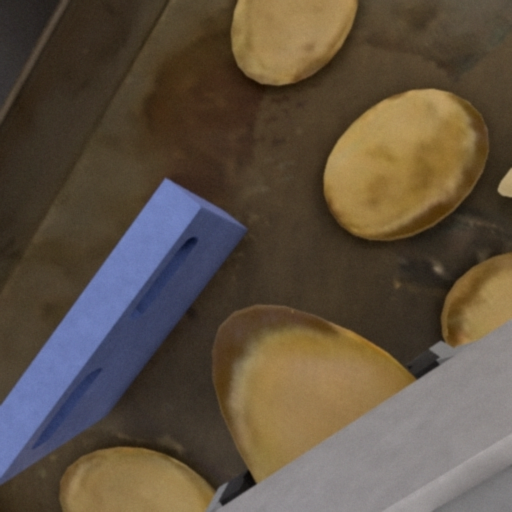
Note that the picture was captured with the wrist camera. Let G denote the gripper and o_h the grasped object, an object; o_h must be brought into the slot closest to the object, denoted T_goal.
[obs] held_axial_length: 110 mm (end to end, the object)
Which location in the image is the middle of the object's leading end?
[227, 319]

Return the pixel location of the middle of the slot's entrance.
[163, 278]

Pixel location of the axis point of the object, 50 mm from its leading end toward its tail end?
[319, 422]

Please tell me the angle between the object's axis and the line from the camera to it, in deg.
81°

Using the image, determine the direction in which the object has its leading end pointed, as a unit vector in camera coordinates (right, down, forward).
[-0.68, -0.70, 0.23]

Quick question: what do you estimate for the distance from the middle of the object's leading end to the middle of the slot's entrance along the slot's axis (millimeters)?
33 mm

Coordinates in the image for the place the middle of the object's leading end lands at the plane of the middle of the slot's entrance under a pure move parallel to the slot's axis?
[165, 266]

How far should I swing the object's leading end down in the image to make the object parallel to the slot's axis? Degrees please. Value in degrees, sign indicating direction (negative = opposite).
8

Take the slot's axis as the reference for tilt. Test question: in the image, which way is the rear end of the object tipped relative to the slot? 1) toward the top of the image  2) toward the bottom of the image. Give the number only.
2

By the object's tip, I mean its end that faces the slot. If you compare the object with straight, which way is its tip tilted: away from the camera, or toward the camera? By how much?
Away from the camera, 2 degrees

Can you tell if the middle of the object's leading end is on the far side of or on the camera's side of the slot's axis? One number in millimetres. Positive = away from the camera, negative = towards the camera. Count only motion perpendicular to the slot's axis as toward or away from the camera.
-9

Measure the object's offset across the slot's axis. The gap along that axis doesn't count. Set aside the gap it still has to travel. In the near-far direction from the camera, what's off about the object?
It's too near the camera.

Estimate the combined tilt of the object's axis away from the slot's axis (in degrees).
8°
